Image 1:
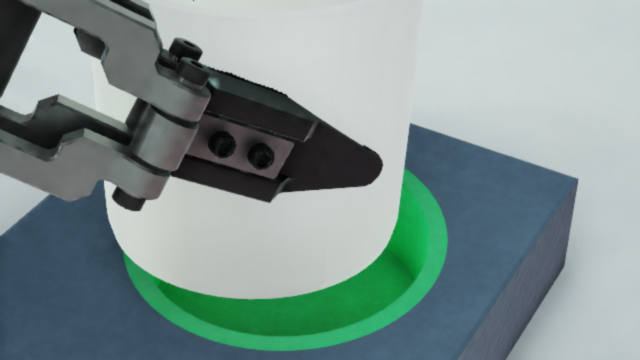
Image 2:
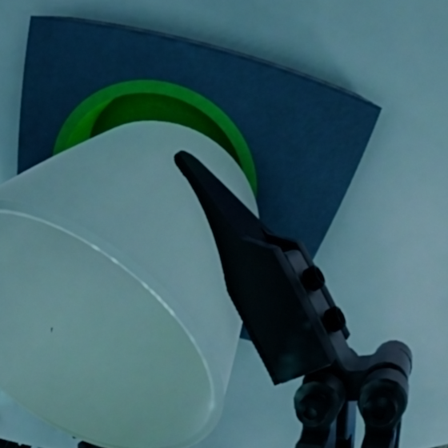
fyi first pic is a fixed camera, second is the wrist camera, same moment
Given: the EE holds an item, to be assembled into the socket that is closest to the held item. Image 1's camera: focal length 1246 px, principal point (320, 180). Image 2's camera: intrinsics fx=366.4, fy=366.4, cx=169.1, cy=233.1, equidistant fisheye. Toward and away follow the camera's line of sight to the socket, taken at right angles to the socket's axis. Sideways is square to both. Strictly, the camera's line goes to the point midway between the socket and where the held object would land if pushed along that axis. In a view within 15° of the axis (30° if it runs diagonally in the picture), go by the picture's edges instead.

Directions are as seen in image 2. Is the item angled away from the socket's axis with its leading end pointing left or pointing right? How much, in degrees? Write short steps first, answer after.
Leading end at (161, 215)
50 mm back along its center line: (102, 292)
If it were straight, that would be at (122, 297)
The difference has a component of 19.5 px left
At about 3.58 px/mm, that's 19.5 / 3.58 = 5.4 mm
Its back end leans asin(5.4 / 50) = 6° that way, so its leading end points right
Answer: right, 6°
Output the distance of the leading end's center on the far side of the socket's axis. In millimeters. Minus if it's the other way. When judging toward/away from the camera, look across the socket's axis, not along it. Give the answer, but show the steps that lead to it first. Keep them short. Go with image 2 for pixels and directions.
Image 2: leading end at (161, 215), socket at (147, 188)
Image 1: leading end at (253, 215), socket at (285, 232)
Let g be the gap along the axis, d the offset away from image 2's camera, and s the offset to the right in image 2
s ≈ 10.3 mm
In image 2 it looks 5.7 mm out along the axis: 0.47 g + 0.88 d - 0.06 s = 5.7
In image 1 it looks 4.6 mm out along the axis: 0.75 g + 0.48 d - 0.45 s = 4.6
Solving: g = 11.7 mm, d = 0.9 mm
Answer: 0.9
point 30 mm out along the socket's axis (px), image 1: (283, 145)
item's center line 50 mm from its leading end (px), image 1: (255, 45)
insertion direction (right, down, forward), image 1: [0.00, 0.78, 0.63]
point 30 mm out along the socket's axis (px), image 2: (125, 222)
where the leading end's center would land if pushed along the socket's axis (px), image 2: (168, 202)
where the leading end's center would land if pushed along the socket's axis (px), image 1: (255, 247)
